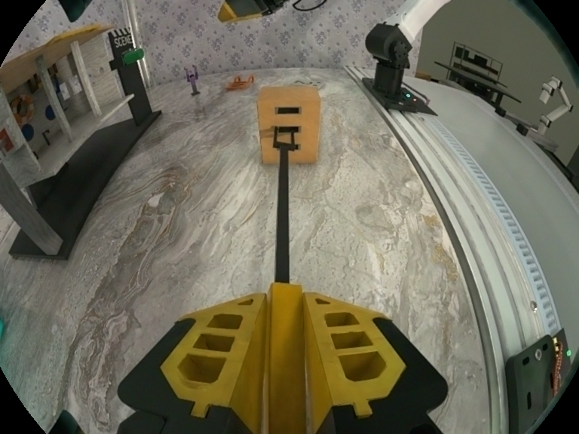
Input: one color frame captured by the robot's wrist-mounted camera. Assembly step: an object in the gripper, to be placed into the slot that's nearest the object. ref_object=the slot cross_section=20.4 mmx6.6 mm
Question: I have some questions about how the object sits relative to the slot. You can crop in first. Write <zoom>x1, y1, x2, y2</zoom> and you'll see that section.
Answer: <zoom>250, 100, 350, 200</zoom>
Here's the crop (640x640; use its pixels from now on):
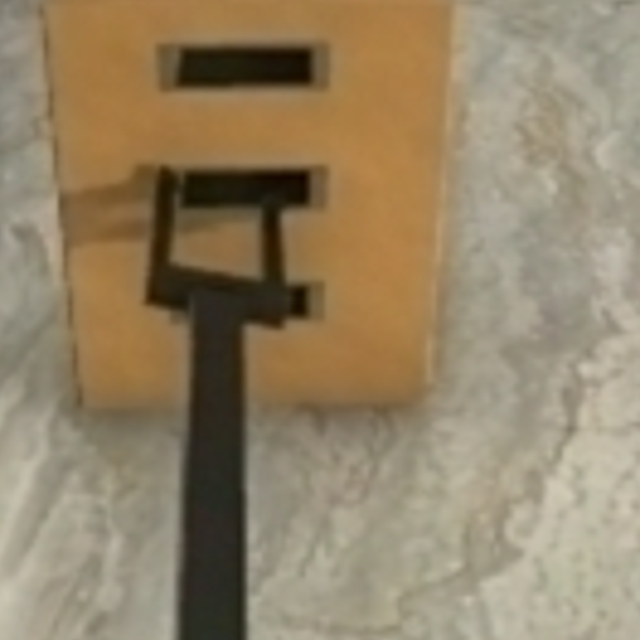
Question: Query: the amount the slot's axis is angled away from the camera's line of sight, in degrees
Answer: 26.9
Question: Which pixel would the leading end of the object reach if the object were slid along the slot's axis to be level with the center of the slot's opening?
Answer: [219, 189]
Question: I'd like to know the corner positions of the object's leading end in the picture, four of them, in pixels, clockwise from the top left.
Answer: [160, 163], [285, 187], [277, 219], [153, 195]
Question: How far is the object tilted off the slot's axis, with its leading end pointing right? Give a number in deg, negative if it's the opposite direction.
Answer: 0.0
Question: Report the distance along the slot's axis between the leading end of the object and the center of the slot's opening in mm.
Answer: 0.5 mm
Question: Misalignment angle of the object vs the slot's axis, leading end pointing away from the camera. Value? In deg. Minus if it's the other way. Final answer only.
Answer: 0.7
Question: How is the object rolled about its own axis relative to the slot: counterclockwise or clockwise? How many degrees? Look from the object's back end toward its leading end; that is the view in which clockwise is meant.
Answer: 13.4 degrees clockwise
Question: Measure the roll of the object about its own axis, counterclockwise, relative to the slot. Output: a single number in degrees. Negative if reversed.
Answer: -13.4
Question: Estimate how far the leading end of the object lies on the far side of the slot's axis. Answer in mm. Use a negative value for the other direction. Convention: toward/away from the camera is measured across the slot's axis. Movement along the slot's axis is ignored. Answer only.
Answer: 0.2
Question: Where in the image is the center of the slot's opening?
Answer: [245, 189]
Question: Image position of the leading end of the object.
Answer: [219, 191]
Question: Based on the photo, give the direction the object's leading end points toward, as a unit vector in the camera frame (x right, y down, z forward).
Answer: [-0.01, -0.75, 0.66]
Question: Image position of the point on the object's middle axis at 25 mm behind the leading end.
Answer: [217, 269]
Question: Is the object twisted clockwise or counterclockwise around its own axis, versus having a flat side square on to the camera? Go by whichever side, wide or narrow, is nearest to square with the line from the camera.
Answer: clockwise
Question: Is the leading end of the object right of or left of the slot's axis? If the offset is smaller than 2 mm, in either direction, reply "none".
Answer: left
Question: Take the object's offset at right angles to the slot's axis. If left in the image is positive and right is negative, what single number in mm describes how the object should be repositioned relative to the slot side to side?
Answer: -4.0 mm
